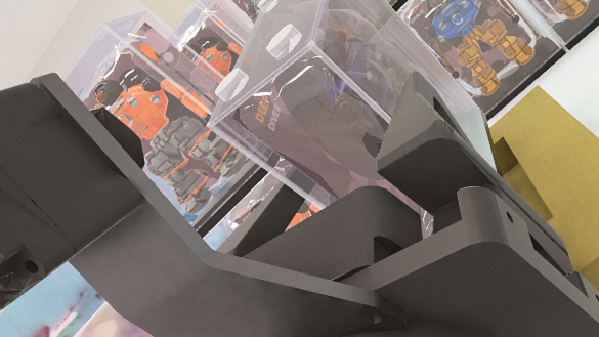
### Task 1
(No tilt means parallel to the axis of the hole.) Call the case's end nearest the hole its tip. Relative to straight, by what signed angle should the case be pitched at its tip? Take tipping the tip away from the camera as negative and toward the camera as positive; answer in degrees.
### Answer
+15°
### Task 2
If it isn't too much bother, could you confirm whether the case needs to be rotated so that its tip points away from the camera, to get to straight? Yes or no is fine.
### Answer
No
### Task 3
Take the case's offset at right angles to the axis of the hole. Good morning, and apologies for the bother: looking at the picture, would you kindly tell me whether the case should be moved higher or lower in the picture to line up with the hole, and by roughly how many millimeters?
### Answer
Higher, by 5.8 mm
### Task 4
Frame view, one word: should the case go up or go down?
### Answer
up
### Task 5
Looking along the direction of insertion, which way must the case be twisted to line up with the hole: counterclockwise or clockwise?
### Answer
counterclockwise
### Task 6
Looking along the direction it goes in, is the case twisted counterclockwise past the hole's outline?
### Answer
No.
